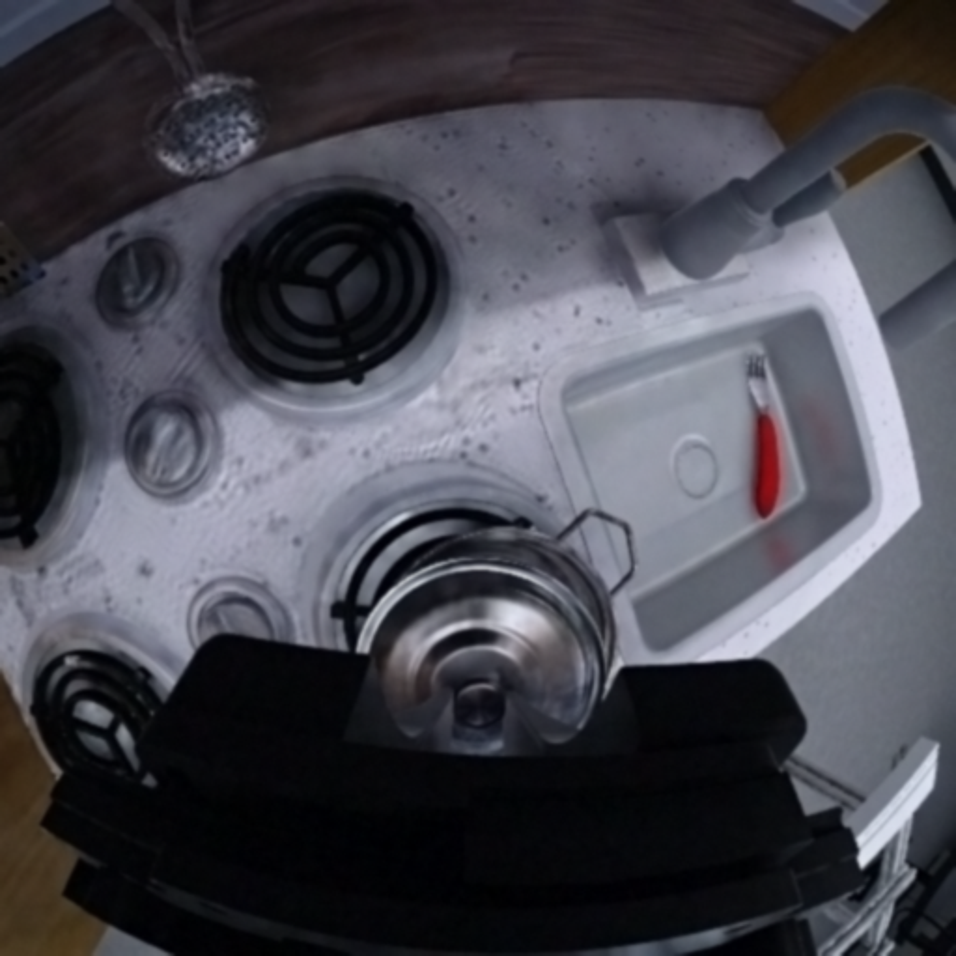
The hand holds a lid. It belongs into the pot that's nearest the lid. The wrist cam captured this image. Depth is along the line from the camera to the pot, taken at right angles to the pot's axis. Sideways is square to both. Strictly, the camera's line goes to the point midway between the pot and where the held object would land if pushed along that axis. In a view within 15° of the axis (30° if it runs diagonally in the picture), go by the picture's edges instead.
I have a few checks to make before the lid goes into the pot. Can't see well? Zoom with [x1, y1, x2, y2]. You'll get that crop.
[190, 426, 720, 956]
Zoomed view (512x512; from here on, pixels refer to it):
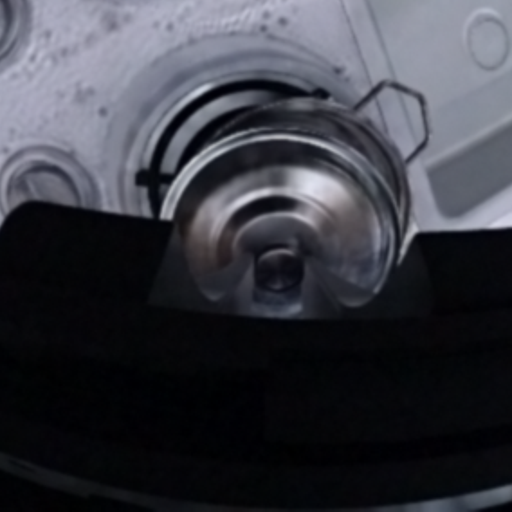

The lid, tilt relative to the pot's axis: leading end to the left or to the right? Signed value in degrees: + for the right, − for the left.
10

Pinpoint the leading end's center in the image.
(279, 246)

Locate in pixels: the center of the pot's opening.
(300, 222)

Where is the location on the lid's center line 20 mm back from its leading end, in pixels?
(278, 268)

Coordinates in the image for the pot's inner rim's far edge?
(352, 305)

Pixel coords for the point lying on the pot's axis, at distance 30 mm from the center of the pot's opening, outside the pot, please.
(321, 250)

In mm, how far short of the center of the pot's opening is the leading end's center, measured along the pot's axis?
11.7 mm

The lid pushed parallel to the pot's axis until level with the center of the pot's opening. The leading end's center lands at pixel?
(273, 235)

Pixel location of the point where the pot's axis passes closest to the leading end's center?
(308, 232)
